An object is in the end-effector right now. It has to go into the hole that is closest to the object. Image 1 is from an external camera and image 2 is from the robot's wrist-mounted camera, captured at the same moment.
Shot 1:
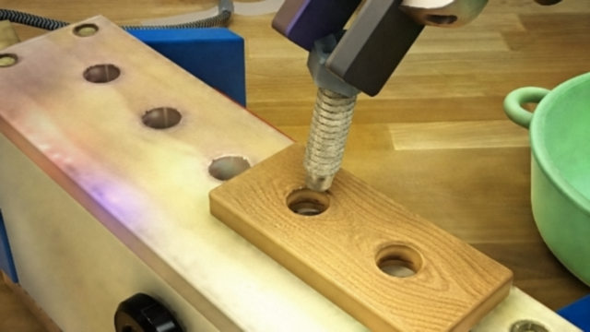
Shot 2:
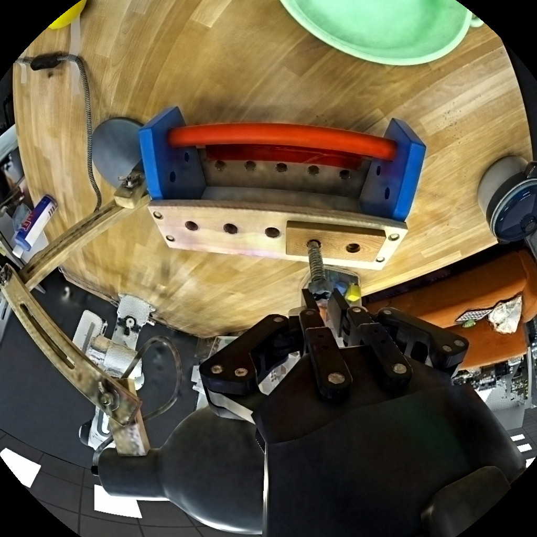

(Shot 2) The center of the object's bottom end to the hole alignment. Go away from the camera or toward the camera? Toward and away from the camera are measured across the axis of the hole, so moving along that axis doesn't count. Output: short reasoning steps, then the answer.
Shot 2: leading end at [313, 244], hole at [313, 244]
Shot 1: leading end at [317, 183], hole at [308, 200]
Let g be the gap along the axis, d the offset away from shot 2's camera, and s the offset to the right in shot 2
s ≈ -0.7 mm
In shot 2 it looks -0.7 mm out along the axis: 0.79 g + 0.62 d = -0.7
In shot 1 it looks 5.5 mm out along the axis: 0.77 g - 0.5 d - 0.4 s = 5.5
Solving: g = 3.3 mm, d = -5.3 mm
=> Away
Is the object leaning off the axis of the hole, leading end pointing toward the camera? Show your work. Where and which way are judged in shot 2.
If it were straight, the object would be seen about 52° from end-on
It's seen about 50° from end-on
Its tail end leans 52 - 50 = 2° toward the camera, so its leading end points away from the camera
=> No
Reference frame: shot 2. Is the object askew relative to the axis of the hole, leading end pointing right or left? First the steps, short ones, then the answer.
Leading end at [313, 244]
50 mm back along its center line: [320, 295]
If it were straight, that would be at [311, 296]
The difference has a component of 9.5 px right
At about 1.33 px/mm, that's 9.5 / 1.33 = 7.1 mm
Its tail end leans asin(7.1 / 50) = 8° that way, so its leading end points left
=> Left
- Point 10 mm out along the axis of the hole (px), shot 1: [308, 175]
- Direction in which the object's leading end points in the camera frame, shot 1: [-0.14, 0.74, 0.66]
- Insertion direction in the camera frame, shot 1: [-0.01, 0.79, 0.61]
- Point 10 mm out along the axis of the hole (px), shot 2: [313, 253]
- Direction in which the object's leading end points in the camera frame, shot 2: [0.00, -0.82, 0.57]
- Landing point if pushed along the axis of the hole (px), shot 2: [313, 241]
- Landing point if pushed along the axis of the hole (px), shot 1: [317, 191]
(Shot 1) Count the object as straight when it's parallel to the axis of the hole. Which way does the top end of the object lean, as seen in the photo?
Right
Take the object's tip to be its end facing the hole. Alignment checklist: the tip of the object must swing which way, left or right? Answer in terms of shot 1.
right
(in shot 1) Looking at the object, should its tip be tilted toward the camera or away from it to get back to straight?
toward
